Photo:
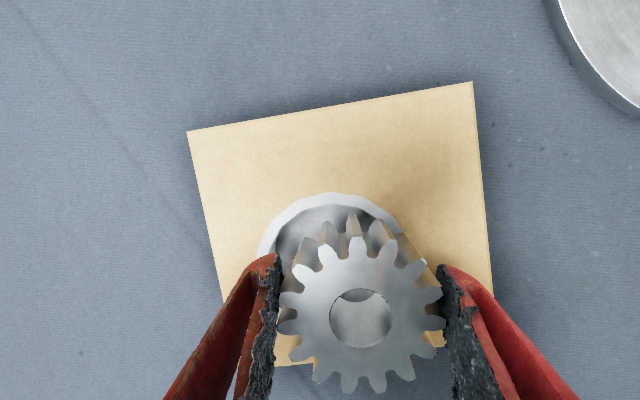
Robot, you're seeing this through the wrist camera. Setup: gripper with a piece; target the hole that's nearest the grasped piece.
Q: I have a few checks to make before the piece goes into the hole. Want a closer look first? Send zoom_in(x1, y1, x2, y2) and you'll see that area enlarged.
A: zoom_in(210, 90, 520, 400)
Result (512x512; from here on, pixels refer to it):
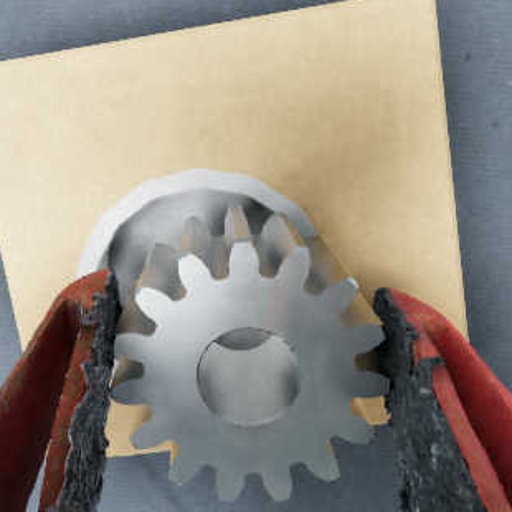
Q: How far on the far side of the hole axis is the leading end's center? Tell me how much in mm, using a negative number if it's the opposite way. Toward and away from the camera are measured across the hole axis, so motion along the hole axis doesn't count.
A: 2
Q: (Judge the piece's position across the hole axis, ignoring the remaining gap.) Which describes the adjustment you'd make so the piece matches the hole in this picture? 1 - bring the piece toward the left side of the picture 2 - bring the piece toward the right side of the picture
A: 1
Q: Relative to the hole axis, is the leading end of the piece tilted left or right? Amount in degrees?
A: 0°
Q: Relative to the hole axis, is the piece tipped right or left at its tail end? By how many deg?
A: 0°
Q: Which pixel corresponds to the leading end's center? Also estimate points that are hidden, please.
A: [240, 313]
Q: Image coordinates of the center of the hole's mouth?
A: [204, 298]
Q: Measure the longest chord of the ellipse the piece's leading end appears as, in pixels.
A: 220
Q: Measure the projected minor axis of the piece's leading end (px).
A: 208
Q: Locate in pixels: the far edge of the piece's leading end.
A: [246, 415]
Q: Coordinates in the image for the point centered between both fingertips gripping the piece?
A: [243, 311]
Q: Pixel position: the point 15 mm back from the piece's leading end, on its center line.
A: [244, 347]
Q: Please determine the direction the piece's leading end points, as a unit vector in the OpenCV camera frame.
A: [0.05, -0.15, 0.99]
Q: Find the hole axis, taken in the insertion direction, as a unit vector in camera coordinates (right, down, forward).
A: [0.05, -0.15, 0.99]
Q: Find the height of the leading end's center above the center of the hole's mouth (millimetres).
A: 2
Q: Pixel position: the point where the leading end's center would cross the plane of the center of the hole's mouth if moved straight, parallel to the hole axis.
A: [239, 308]
